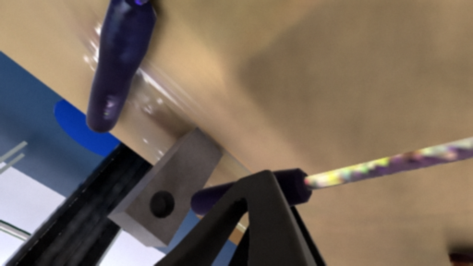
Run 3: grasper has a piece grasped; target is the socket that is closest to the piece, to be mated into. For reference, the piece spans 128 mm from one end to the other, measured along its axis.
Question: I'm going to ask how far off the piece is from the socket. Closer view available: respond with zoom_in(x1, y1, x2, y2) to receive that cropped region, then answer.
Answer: zoom_in(140, 146, 260, 266)
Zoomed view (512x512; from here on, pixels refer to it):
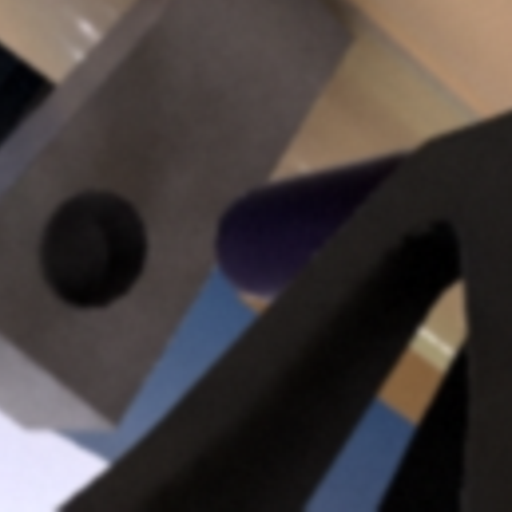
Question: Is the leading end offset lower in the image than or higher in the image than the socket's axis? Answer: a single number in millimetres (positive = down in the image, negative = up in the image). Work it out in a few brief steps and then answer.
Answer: Leading end at (249, 245), socket at (95, 247)
Gap along the axis ≈ 30.6 mm
Pushed straight in, it lands at (119, 274)
Its miss has a component of 32.1 px down in the image
Scale that way ≈ 7.59 px/mm
Offset = 32.1 / 7.59 = 4.2 mm
Answer: 4.2
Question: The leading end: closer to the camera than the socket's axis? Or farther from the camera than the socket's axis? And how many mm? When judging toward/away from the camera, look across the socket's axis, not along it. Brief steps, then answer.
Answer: Leading end at (249, 245), socket at (95, 247)
Gap along the axis ≈ 30.6 mm
Pushed straight in, it lands at (119, 274)
Its miss has a component of 19.7 px farther from the camera
Scale that way ≈ 7.04 px/mm
Offset = 19.7 / 7.04 = 2.8 mm
Answer: farther, 2.8 mm
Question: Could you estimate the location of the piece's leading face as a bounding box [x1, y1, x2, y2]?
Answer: [208, 193, 287, 300]
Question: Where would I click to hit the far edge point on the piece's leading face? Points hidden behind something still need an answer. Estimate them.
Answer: (286, 235)
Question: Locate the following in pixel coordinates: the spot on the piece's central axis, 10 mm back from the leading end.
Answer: (311, 233)
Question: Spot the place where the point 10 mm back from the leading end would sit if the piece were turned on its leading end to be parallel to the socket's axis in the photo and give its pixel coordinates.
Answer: (303, 233)
